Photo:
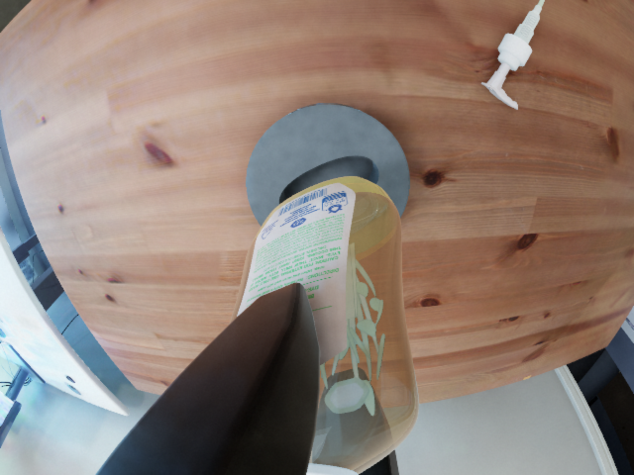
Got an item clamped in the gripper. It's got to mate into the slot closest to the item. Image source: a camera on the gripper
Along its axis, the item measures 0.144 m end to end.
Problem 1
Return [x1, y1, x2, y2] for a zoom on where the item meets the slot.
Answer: [200, 80, 480, 360]
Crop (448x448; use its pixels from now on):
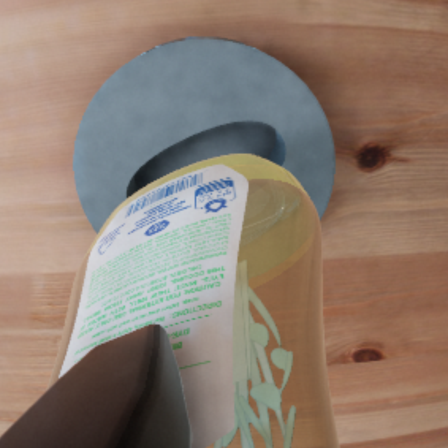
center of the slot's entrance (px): [204, 174]
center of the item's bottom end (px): [194, 215]
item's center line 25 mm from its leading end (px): [192, 251]
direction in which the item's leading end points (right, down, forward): [0.04, -0.50, 0.86]
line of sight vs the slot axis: 19 degrees
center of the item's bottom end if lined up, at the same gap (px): [205, 221]
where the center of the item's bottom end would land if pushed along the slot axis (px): [196, 170]

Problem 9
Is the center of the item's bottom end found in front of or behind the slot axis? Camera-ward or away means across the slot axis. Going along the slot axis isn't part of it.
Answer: in front

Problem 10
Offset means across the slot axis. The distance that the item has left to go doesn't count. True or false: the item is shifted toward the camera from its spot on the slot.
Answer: True
